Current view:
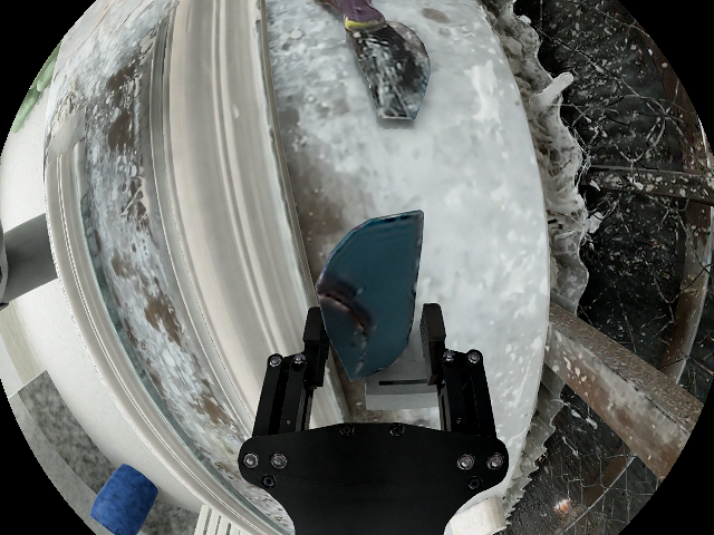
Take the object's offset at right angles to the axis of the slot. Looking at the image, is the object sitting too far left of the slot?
Yes
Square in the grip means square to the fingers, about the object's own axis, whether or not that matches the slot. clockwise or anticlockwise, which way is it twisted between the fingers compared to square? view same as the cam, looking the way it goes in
anticlockwise
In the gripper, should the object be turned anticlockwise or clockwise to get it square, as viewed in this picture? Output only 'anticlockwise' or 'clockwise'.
clockwise
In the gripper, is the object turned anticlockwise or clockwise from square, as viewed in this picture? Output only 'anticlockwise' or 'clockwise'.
anticlockwise
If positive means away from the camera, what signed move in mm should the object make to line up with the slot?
-3.7 mm
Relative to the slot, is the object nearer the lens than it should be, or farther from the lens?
Farther
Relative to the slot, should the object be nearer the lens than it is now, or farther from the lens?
Nearer
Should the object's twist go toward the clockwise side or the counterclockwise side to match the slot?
clockwise
